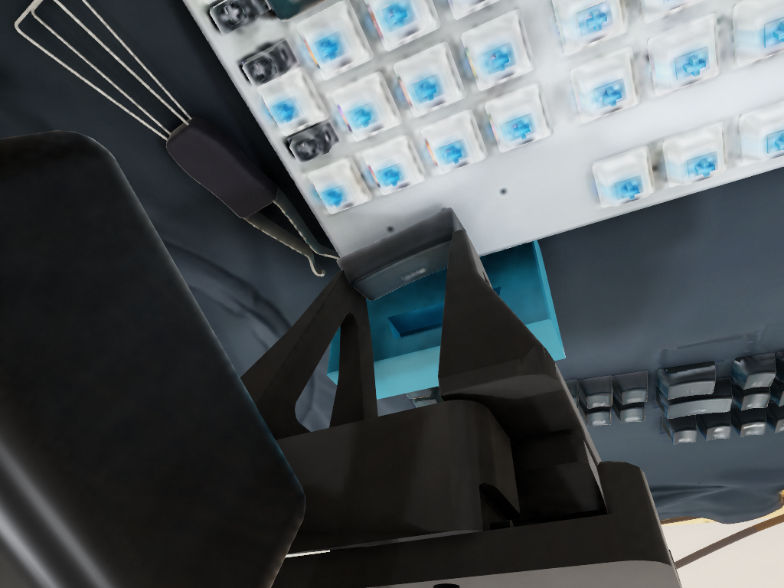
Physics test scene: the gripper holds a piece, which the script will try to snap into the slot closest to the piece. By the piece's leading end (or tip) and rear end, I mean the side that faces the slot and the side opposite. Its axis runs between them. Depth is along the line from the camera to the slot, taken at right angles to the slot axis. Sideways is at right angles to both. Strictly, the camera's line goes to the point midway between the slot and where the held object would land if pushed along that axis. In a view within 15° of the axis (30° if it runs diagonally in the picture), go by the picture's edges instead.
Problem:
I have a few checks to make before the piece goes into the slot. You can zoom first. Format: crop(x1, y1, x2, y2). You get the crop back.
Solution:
crop(340, 160, 550, 370)
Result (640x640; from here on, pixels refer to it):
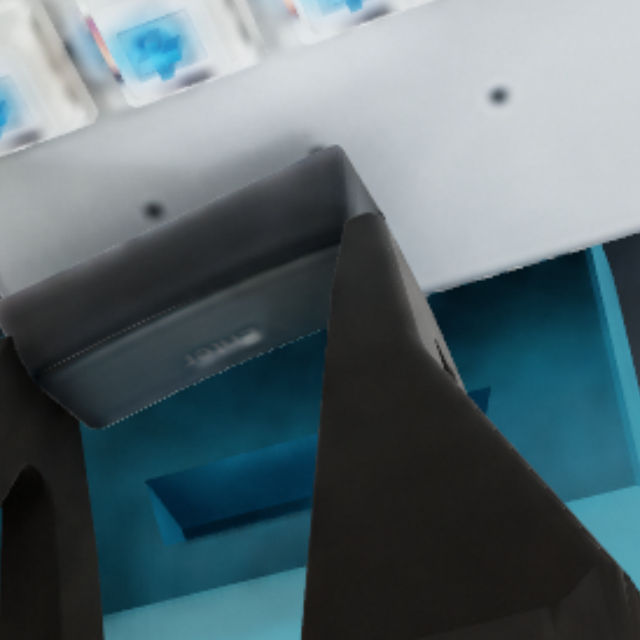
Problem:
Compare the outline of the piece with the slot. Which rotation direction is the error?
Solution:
Counterclockwise
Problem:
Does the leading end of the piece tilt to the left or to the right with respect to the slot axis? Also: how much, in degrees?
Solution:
Right, 5°
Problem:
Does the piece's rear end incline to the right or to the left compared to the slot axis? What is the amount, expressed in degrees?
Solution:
Left, 5°
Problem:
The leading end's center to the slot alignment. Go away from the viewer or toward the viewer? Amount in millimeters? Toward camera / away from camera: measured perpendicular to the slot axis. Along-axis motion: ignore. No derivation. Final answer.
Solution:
Toward, 5.9 mm
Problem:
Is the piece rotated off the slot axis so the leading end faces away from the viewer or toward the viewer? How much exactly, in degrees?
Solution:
Away, 10°
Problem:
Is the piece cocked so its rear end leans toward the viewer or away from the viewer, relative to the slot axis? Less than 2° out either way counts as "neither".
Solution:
Toward
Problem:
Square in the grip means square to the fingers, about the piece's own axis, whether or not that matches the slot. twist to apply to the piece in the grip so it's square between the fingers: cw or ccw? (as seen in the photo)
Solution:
cw
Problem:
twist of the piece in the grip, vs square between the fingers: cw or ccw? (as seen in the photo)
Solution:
ccw
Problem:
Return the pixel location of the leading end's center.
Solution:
[234, 344]
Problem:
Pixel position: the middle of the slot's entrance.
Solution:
[313, 470]
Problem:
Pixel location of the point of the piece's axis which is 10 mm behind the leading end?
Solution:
[197, 299]
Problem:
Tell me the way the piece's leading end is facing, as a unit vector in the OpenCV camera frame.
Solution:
[0.44, 0.45, 0.78]
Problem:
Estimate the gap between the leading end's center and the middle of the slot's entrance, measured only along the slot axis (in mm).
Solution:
18.0 mm
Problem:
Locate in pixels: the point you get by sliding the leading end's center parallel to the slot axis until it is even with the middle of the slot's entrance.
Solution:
[293, 440]
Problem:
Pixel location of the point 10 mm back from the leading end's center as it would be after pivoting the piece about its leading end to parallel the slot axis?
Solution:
[198, 285]
